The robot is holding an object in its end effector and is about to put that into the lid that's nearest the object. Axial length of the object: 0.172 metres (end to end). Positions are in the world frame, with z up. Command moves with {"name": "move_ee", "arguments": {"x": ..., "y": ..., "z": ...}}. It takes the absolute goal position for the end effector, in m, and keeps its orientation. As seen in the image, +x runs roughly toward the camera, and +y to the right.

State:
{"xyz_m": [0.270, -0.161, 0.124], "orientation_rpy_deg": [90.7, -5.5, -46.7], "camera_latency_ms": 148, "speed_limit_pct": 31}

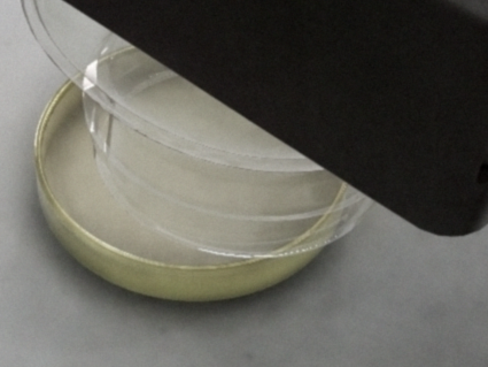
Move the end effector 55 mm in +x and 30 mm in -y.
{"name": "move_ee", "arguments": {"x": 0.325, "y": -0.191, "z": 0.124}}
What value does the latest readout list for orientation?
[90.7, -5.5, -46.7]
